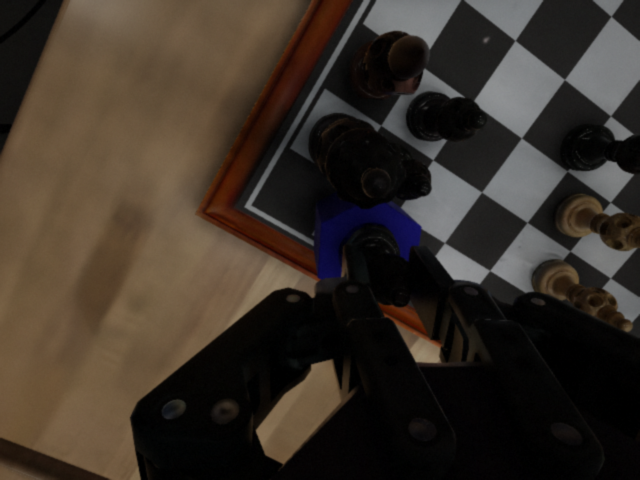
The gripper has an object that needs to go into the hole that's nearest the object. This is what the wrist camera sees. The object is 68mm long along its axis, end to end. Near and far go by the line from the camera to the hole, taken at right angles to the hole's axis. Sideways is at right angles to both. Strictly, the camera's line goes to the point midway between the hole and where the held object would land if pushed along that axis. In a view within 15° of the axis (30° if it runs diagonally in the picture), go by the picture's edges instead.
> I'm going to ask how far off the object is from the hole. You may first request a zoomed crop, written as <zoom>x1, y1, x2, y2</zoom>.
<zoom>230, 180, 420, 370</zoom>
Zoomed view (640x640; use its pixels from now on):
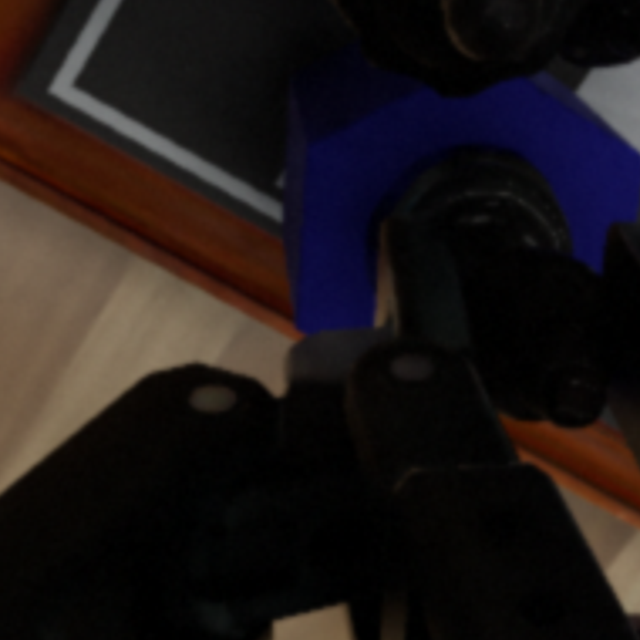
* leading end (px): (478, 249)
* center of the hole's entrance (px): (468, 245)
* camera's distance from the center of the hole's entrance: 21.1 cm
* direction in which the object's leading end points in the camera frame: [-0.02, -0.19, 0.98]
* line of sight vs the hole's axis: 22.5°
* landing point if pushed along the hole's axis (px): (473, 239)

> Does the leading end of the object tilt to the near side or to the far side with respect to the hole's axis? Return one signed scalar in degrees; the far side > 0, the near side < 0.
7.4
